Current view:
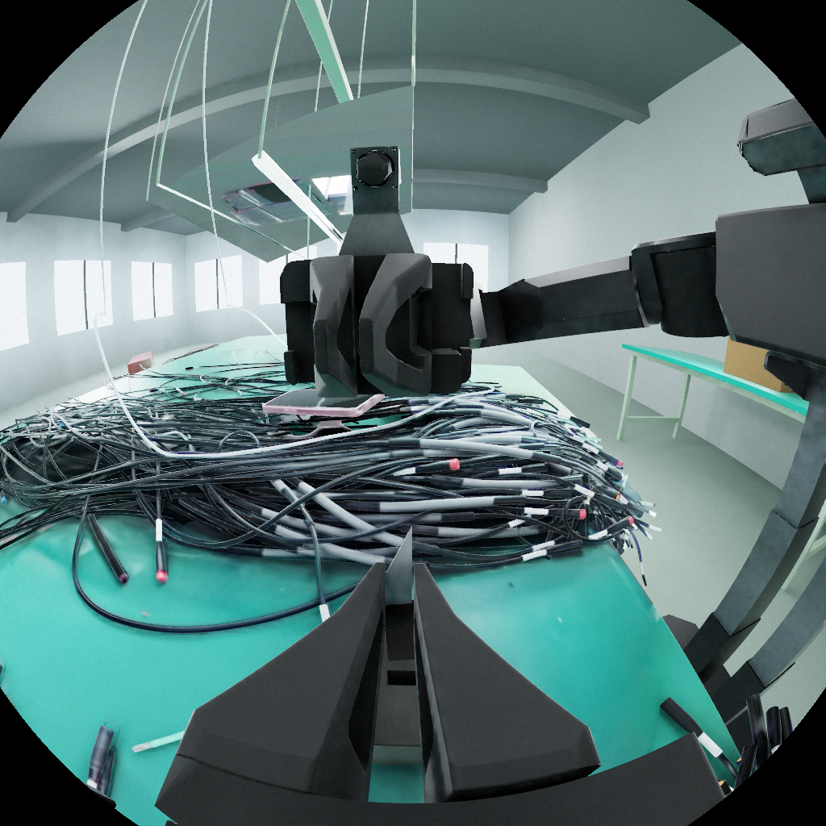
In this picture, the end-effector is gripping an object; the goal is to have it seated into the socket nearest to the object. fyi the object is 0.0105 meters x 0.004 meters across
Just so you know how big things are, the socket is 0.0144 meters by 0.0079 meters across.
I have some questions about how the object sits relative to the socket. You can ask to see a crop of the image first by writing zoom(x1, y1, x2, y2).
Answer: zoom(320, 580, 470, 730)
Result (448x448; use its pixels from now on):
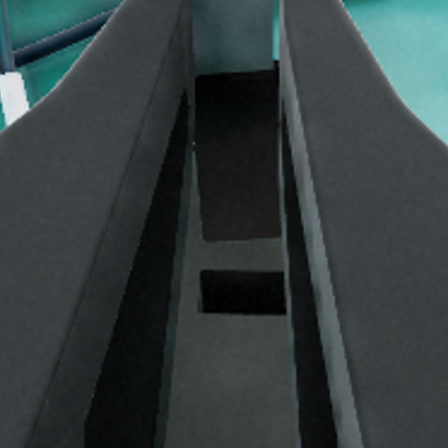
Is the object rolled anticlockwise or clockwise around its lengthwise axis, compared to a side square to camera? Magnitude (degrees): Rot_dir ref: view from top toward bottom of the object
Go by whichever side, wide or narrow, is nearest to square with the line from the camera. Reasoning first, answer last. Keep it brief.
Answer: Across its bottom, its midline runs from [202, 235] to [284, 229]
Square to the camera, that would run from [202, 233] to [284, 231]
So it's rolled about 4° anticlockwise
Final answer: Anticlockwise, 4°
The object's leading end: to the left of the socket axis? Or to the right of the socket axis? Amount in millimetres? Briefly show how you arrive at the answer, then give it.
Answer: Bottom at [243, 232], socket at [247, 292]
Gap along the axis ≈ 26.1 mm
Pushed straight in, it lands at [245, 315]
Its miss has a component of 2.5 px to the left
Scale that way ≈ 6.92 px/mm
Offset = 2.5 / 6.92 = 0.4 mm
Final answer: Left, 0.4 mm
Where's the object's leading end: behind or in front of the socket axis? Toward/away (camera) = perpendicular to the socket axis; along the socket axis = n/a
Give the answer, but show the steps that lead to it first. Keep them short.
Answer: Bottom at [243, 232], socket at [247, 292]
Gap along the axis ≈ 26.1 mm
Pushed straight in, it lands at [245, 315]
Its miss has a component of 22.9 px toward the viewer
Scale that way ≈ 5.58 px/mm
Offset = 22.9 / 5.58 = 4.1 mm
Final answer: In front
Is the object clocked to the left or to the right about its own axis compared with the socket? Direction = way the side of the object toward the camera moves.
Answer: Right
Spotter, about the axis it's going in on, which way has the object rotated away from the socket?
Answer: Counterclockwise
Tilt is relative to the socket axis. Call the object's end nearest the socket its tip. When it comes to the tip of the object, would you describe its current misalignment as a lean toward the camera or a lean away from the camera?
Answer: Toward
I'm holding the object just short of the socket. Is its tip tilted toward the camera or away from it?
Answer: Toward the camera.
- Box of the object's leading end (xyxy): [201, 217, 286, 247]
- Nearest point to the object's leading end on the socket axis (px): [245, 207]
